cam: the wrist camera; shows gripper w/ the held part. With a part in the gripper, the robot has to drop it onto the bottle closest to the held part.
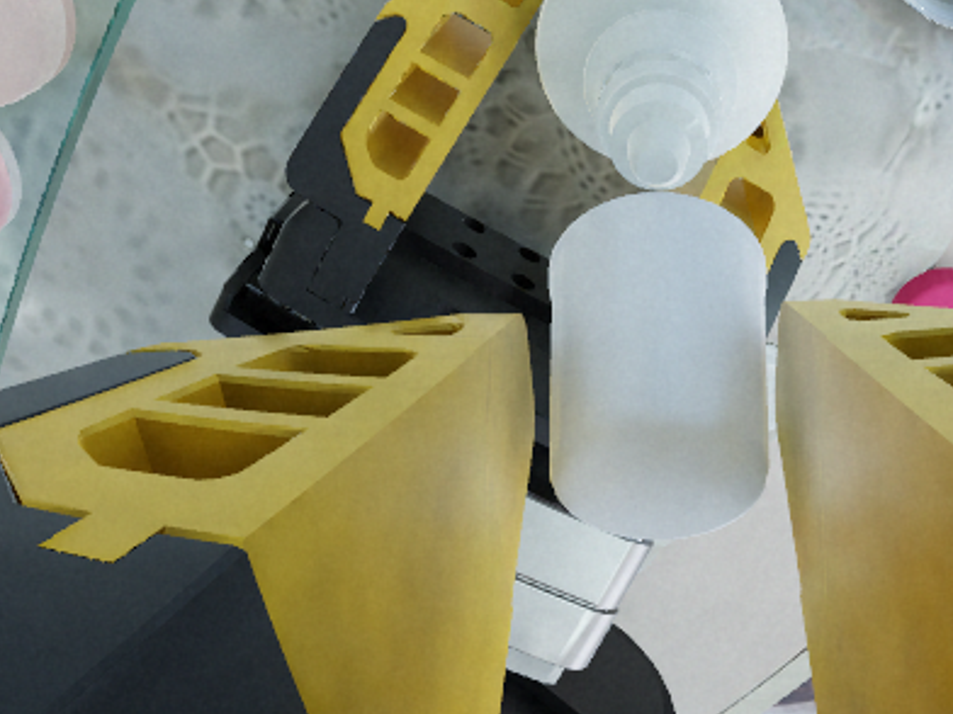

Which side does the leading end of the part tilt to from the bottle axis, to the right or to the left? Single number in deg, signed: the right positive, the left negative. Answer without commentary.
-1

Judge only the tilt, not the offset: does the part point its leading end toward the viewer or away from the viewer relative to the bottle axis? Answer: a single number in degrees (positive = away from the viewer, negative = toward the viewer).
-11

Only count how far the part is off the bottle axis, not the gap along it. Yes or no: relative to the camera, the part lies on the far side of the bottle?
Yes

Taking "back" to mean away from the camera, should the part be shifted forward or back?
forward

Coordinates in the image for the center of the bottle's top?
[657, 166]

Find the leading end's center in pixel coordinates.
[657, 276]

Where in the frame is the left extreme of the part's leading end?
[549, 275]

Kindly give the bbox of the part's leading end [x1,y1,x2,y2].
[549, 189, 765, 350]

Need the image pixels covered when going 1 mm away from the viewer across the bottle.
7.3

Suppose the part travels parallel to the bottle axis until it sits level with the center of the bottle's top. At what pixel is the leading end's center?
[657, 219]

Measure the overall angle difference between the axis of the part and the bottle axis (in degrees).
11 degrees
